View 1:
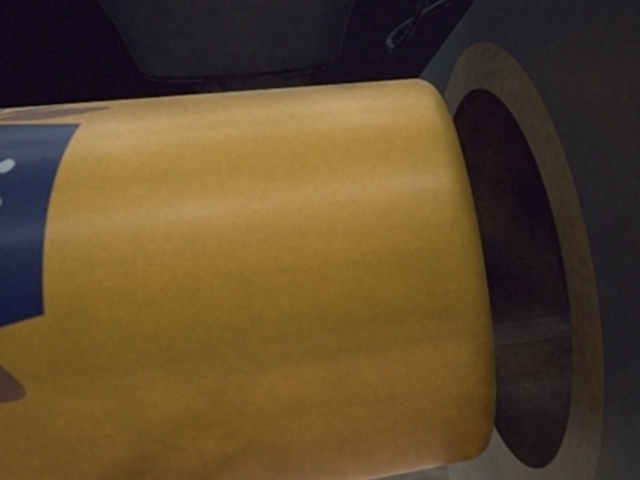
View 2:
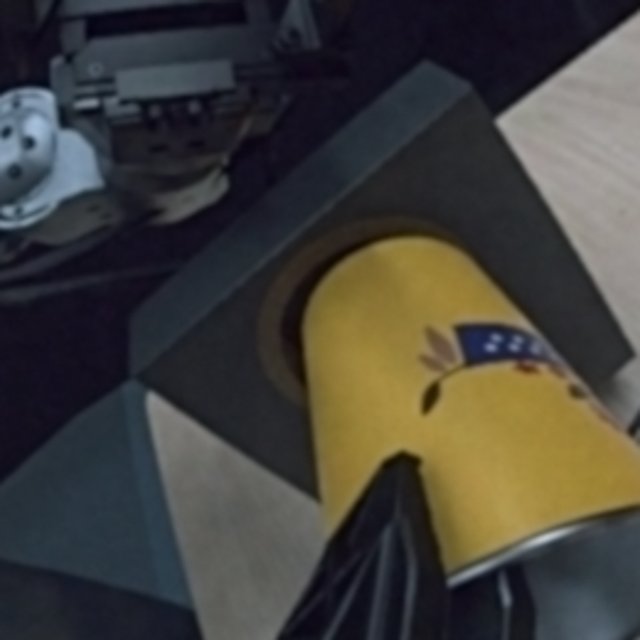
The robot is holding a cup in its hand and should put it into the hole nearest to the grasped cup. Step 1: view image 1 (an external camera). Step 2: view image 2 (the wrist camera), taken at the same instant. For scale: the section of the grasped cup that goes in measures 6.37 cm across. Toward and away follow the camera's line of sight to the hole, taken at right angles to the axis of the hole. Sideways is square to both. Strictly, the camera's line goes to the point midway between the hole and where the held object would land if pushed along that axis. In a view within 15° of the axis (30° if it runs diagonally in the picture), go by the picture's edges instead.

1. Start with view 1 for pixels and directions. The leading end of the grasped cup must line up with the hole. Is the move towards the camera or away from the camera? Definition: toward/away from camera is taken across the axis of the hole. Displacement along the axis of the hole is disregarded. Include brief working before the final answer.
View 1: leading end at (454, 262), hole at (487, 273)
View 2: leading end at (395, 315), hole at (375, 325)
Let g be the gap along the axis, d the offset away from view 1's camera, and s the offset downward in view 1
s ≈ -2.6 mm
In view 1 it looks 4.9 mm out along the axis: 0.96 g + 0.27 d = 4.9
In view 2 it looks 6.9 mm across the axis (right is positive): -0.92 d + 0.39 s = 6.9
Solving: g = 7.5 mm, d = -8.6 mm
Final answer: away
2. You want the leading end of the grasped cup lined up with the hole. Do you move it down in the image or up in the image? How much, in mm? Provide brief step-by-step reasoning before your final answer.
Leading end at (454, 262), hole at (487, 273)
Gap along the axis ≈ 7.5 mm
Pushed straight in, it lands at (499, 256)
Its miss has a component of 15.2 px up in the image
Scale that way ≈ 5.86 px/mm
Offset = 15.2 / 5.86 = 2.6 mm
Final answer: down, 2.6 mm
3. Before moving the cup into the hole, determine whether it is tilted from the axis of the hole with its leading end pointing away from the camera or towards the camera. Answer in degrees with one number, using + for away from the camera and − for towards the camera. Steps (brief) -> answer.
If it were straight, the cup would be seen about 78° from end-on
It's seen about 83° from end-on
Its rear end leans 83 - 78 = 5° away from the camera, so its leading end points towards the camera
Final answer: -5
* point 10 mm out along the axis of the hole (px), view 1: (431, 280)
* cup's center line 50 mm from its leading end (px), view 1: (165, 300)
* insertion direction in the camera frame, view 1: [0.99, -0.13, -0.03]
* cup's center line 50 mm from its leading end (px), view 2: (446, 429)
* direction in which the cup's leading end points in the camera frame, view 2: [-0.22, -0.51, 0.83]
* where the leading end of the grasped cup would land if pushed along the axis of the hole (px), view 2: (387, 303)
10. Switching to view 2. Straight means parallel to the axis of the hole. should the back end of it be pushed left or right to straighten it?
right
